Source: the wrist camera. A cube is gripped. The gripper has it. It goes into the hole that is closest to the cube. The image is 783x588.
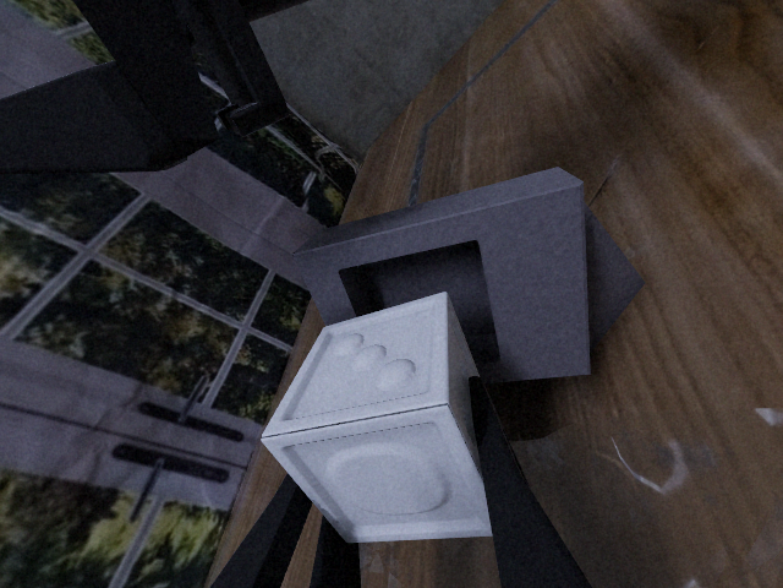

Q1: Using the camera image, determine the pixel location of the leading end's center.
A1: (406, 361)

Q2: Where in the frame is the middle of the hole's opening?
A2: (421, 317)

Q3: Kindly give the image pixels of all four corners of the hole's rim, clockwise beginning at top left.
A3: (337, 270), (477, 239), (501, 361), (380, 374)

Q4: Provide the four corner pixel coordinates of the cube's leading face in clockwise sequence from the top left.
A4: (322, 326), (447, 289), (487, 394), (375, 415)

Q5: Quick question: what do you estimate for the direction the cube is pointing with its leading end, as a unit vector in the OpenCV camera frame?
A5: [0.14, -0.48, 0.87]

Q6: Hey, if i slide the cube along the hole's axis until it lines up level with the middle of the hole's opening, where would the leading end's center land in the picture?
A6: (408, 352)

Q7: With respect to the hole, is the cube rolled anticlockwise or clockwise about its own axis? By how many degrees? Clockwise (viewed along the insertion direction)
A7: anticlockwise, 6 degrees

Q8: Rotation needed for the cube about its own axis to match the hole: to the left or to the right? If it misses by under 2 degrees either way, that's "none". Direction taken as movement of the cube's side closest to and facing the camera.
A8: right

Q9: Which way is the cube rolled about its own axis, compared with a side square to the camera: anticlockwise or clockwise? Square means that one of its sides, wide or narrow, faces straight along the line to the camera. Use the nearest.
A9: anticlockwise

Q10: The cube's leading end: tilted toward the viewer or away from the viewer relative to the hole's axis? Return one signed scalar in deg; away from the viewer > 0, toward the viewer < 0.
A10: +1

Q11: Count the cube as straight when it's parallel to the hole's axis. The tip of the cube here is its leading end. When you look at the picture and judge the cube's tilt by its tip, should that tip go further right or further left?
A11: The tip should go further right.

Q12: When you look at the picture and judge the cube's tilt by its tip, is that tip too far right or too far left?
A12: The tip is too far left.

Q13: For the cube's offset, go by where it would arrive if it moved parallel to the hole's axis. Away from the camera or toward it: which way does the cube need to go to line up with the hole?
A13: toward

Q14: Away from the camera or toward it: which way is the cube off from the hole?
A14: away
